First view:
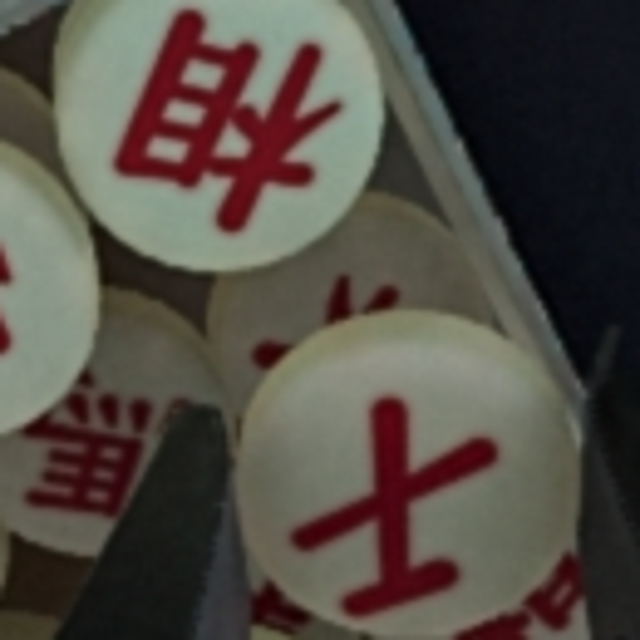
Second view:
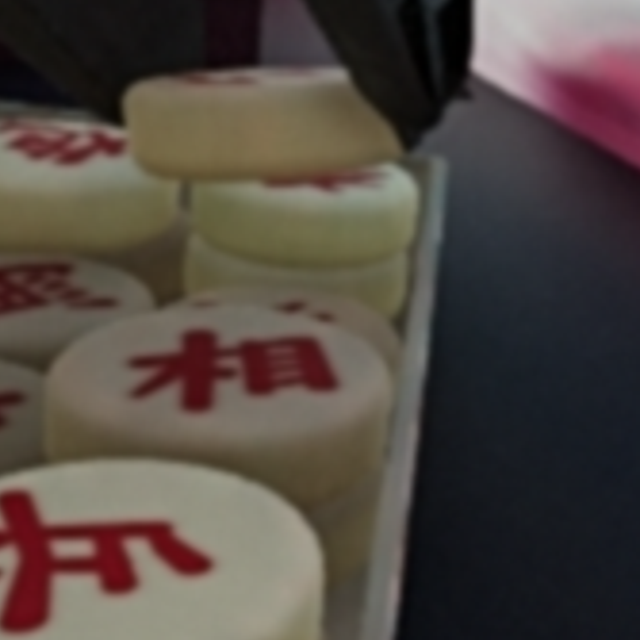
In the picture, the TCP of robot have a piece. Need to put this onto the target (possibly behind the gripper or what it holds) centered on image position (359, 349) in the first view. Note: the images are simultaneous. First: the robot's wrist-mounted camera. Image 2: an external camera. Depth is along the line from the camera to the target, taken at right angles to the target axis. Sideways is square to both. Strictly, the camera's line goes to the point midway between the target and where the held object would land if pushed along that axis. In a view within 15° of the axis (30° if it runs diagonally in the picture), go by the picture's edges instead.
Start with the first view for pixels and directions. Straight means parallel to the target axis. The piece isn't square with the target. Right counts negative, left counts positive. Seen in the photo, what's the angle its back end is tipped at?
11°
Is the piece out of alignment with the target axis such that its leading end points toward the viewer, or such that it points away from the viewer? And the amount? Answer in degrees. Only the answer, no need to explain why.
8° away
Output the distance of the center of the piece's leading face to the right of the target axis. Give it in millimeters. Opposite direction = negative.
-0.5
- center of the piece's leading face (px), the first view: (406, 452)
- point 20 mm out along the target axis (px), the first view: (414, 453)
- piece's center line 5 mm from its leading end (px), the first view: (407, 480)
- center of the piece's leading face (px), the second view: (279, 165)
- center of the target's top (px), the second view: (274, 327)
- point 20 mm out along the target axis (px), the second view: (286, 151)
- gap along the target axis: 18.6 mm
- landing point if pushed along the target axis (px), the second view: (268, 328)
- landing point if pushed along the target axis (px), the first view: (356, 355)
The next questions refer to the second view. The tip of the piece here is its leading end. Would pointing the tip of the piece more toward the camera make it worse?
Yes
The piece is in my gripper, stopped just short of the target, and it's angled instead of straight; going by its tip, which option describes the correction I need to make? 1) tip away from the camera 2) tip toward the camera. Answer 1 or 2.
1
